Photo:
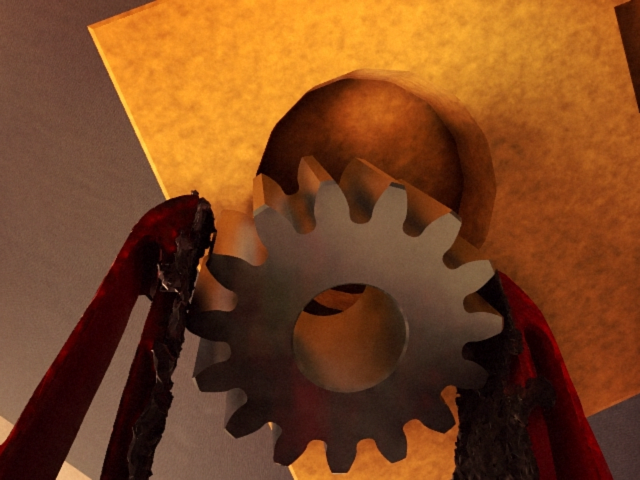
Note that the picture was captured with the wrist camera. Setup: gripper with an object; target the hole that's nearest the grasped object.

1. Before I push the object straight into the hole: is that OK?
No. Tilt the object's rear end 6° up in the image, pivoting on its leading end. Move the object 10.4 mm right and 13.4 mm up in the image. Then push it straight in.
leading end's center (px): (325, 275)
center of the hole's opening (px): (379, 196)
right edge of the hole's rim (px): (496, 194)
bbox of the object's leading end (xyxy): [202, 155, 441, 382]
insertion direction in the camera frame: [-0.14, -0.18, 0.97]
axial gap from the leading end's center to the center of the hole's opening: 3.7 mm
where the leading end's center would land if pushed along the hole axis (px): (322, 270)
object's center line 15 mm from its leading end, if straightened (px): (341, 299)
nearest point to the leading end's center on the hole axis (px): (384, 198)
